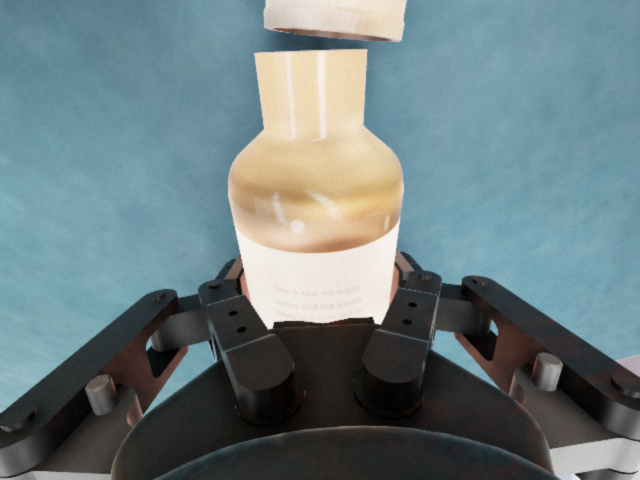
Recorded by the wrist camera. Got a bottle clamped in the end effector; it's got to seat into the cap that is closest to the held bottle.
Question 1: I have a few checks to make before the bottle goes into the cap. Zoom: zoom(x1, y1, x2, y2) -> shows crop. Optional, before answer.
zoom(150, 10, 510, 370)
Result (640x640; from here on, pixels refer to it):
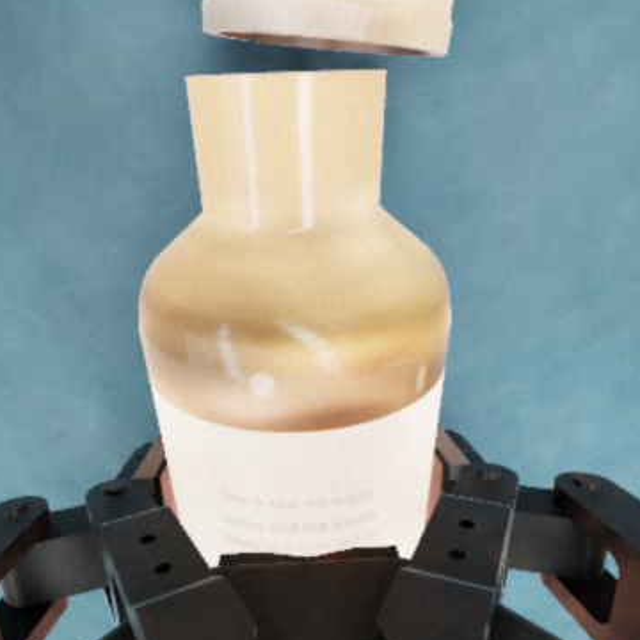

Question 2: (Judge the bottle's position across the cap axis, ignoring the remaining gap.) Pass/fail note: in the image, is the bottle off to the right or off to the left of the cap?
Off to the left

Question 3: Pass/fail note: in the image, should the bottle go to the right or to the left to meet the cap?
To the right

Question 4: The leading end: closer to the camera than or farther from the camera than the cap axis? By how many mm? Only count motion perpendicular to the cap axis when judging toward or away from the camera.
Unclear from this view: somewhere between 10.0 mm closer and 12.0 mm farther. A closer look or another angle would help.

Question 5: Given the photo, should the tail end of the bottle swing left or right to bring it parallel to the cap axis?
left

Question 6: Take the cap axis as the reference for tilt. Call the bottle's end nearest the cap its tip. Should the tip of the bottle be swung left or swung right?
It should be swung right.

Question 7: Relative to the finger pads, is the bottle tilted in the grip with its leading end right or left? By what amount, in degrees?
left, 0.2 degrees

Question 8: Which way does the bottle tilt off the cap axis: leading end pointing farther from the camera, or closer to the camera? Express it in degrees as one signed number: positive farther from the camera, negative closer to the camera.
-0.7

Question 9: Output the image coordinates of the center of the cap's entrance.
(325, 44)

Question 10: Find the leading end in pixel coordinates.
(286, 72)

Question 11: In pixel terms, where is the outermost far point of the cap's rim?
(321, 48)

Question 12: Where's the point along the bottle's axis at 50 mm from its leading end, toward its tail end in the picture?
(295, 337)

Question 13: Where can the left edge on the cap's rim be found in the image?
(216, 33)

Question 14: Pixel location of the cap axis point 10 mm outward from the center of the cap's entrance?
(319, 111)

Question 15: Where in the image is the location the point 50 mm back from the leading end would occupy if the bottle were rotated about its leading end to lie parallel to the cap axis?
(271, 338)

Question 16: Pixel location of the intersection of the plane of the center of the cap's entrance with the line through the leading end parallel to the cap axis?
(287, 39)
